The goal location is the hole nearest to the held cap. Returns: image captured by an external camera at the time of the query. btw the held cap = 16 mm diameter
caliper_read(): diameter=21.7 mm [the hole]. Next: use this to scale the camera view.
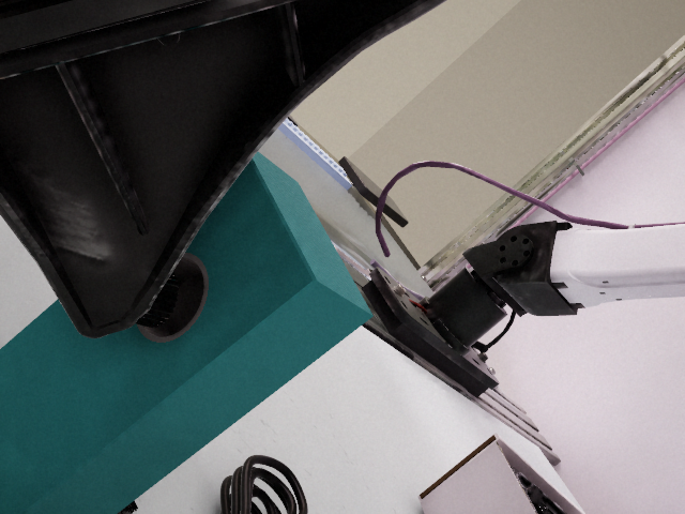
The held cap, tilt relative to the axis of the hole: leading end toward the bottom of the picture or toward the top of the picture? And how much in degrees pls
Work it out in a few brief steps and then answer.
Leading end at (160, 297)
10 mm back along its center line: (127, 289)
If it were straight, that would be at (132, 284)
The difference has a component of 6.2 px toward the bottom of the picture
At about 4.09 px/mm, that's 6.2 / 4.09 = 1.5 mm
Its tail end leans asin(1.5 / 10) = 9° that way, so its leading end points toward the top of the picture
Final answer: 9° up
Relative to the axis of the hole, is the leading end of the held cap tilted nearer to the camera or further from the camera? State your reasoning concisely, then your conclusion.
If it were straight, the held cap would be seen about 47° from end-on
It's seen about 55° from end-on
Its tail end leans 55 - 47 = 8° further from the camera, so its leading end points nearer to the camera
Final answer: Nearer
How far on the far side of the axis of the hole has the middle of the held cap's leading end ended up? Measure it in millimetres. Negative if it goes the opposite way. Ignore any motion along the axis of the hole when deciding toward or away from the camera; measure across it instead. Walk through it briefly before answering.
Leading end at (160, 297), hole at (170, 296)
Gap along the axis ≈ 1.8 mm
Pushed straight in, it lands at (165, 299)
Its miss has a component of 3.6 px further from the camera
Scale that way ≈ 2.69 px/mm
Offset = 3.6 / 2.69 = 1.3 mm
Final answer: 1.3
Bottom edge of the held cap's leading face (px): (149, 327)
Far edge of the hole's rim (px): (144, 284)
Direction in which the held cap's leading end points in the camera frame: [0.66, 0.25, 0.71]
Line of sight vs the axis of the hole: 47°
